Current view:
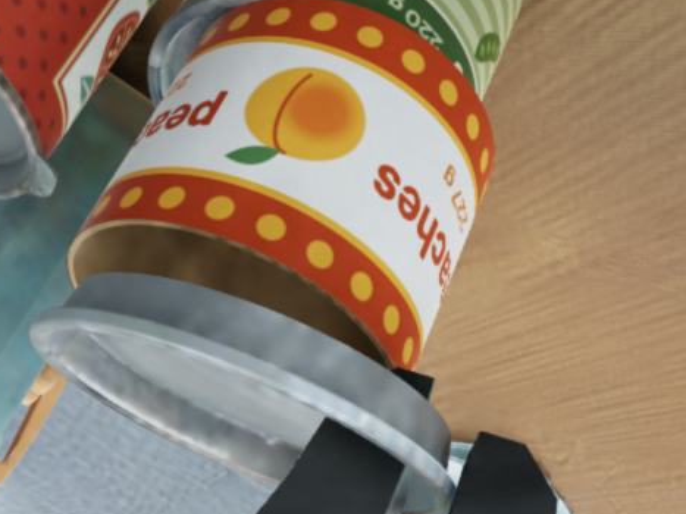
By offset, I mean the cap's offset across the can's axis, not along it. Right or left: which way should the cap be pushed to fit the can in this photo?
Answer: It should be pushed to the left.

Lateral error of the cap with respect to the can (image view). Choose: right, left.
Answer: Right

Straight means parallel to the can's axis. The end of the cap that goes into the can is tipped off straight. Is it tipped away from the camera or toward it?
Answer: toward

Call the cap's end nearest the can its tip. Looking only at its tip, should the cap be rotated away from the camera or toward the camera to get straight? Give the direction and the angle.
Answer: Away from the camera, 8°

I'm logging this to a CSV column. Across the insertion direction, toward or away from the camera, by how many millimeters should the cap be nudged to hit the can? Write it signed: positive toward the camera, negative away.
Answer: -23.7

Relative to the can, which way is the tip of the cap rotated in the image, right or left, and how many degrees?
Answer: Left, 3 degrees
